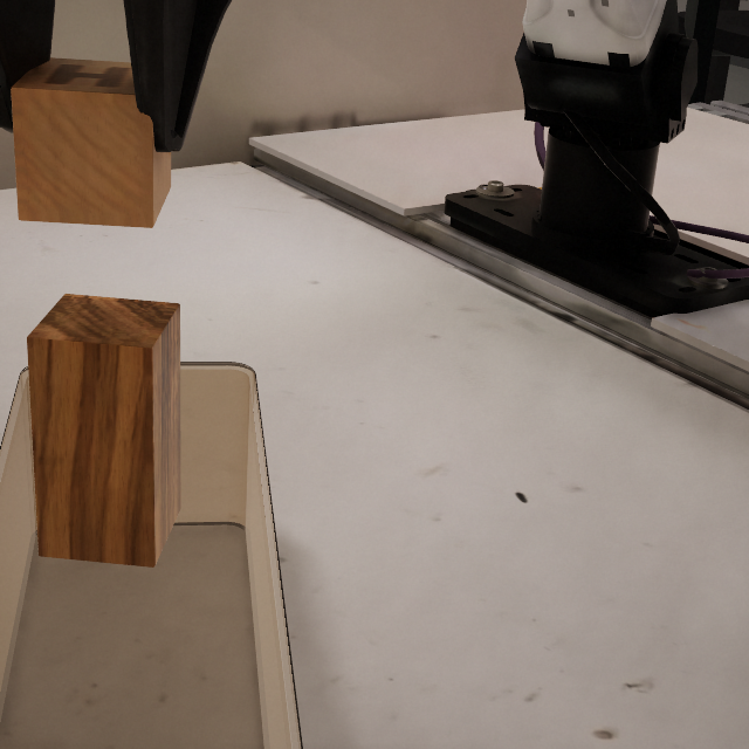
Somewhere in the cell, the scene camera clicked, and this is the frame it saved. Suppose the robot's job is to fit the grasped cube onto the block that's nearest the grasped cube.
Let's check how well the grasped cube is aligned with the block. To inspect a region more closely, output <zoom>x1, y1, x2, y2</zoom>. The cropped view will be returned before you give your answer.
<zoom>0, 10, 460, 470</zoom>
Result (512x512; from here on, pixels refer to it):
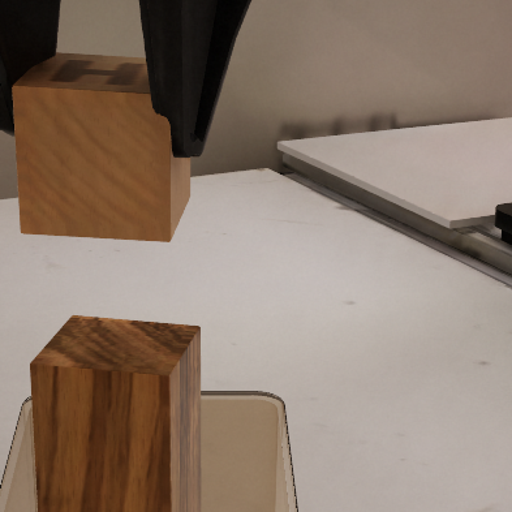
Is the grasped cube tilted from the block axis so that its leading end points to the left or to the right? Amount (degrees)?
right, 0.1°
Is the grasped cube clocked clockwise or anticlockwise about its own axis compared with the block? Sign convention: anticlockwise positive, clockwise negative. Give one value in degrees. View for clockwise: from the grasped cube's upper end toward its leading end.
5.5
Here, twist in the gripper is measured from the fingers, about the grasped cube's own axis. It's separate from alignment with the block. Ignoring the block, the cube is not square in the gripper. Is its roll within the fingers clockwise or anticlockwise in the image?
Anticlockwise
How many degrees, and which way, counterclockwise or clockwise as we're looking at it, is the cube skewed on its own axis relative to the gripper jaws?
13.1 degrees counterclockwise
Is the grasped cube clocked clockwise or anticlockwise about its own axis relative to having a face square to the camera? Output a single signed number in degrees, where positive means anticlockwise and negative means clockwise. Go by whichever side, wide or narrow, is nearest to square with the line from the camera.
-10.9
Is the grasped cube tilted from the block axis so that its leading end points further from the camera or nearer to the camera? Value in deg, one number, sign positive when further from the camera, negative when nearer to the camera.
1.5
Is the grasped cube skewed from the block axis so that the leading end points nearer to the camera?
no
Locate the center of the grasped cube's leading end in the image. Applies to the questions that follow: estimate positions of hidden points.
(109, 215)
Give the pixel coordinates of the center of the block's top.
(118, 343)
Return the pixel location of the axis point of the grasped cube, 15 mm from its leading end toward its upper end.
(107, 144)
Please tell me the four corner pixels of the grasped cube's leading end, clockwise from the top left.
(52, 189), (191, 197), (170, 243), (19, 234)
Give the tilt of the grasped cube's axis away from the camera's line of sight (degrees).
71.5°
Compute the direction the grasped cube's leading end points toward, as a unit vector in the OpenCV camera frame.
[-0.06, 0.90, 0.43]
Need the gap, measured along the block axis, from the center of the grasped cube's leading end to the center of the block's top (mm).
27.9 mm
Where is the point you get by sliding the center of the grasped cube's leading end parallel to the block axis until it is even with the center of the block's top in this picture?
(112, 341)
